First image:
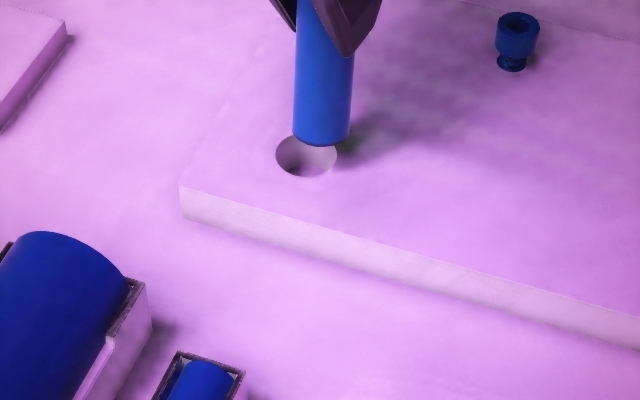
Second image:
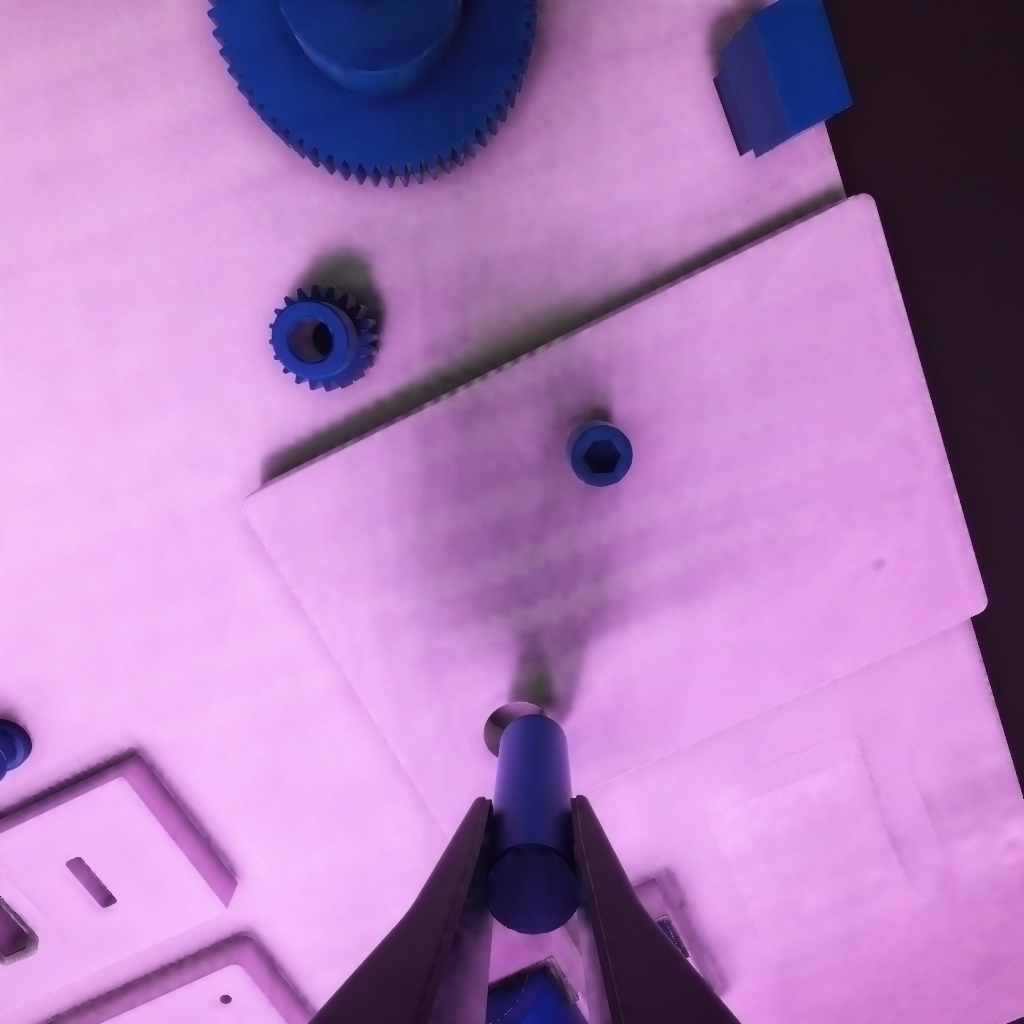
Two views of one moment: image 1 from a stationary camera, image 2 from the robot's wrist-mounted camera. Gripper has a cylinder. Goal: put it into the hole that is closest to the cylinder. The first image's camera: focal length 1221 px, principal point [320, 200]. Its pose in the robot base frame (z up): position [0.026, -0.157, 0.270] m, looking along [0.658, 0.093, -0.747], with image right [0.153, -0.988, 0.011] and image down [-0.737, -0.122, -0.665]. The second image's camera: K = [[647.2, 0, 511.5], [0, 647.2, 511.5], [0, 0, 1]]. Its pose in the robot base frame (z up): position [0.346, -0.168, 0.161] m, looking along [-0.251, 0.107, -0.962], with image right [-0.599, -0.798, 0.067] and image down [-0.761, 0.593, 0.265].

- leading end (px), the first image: [320, 131]
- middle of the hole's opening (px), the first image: [306, 154]
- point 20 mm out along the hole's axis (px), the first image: [306, 103]
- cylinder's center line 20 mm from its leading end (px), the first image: [324, 70]
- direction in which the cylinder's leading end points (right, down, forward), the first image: [-0.05, 0.79, 0.61]
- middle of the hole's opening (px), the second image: [518, 732]
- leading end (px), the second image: [533, 745]
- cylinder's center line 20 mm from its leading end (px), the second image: [533, 791]
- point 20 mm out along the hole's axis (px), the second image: [525, 786]
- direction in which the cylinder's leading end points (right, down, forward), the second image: [0.04, -0.11, 0.99]
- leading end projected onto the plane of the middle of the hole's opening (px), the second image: [530, 722]
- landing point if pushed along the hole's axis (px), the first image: [320, 154]
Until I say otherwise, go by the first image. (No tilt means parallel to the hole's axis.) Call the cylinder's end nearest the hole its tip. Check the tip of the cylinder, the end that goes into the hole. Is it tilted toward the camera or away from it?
Toward the camera
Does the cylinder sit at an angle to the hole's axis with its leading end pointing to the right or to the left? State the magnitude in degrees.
2 degrees left
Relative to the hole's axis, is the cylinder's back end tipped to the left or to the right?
right
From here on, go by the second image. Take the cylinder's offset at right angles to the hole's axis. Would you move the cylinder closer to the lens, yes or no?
No
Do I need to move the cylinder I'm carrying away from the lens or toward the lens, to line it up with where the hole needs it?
I need to move it away from the lens.
